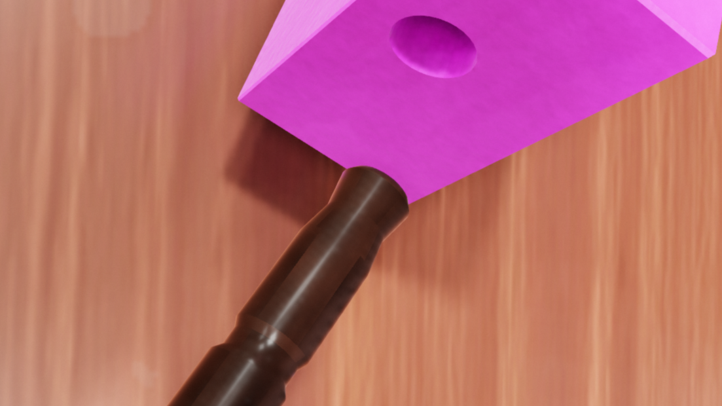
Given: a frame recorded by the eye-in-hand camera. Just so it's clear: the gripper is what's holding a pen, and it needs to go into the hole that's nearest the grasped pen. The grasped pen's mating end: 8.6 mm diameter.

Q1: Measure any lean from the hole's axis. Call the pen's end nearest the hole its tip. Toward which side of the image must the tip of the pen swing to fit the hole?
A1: Left
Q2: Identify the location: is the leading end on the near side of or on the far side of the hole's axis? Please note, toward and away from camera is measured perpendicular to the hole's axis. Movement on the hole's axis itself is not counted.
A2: Far side
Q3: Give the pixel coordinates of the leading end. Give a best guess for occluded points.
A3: (379, 188)
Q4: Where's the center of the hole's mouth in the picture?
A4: (432, 47)
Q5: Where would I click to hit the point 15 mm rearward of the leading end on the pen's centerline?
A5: (300, 299)
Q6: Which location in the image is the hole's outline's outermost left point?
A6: (389, 31)
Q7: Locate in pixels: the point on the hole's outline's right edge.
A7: (475, 64)
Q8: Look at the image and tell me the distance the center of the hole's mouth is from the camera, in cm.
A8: 11.0 cm
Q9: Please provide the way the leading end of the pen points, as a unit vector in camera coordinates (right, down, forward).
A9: [0.50, -0.73, 0.46]
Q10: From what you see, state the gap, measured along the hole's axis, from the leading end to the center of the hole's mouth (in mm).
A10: 18.2
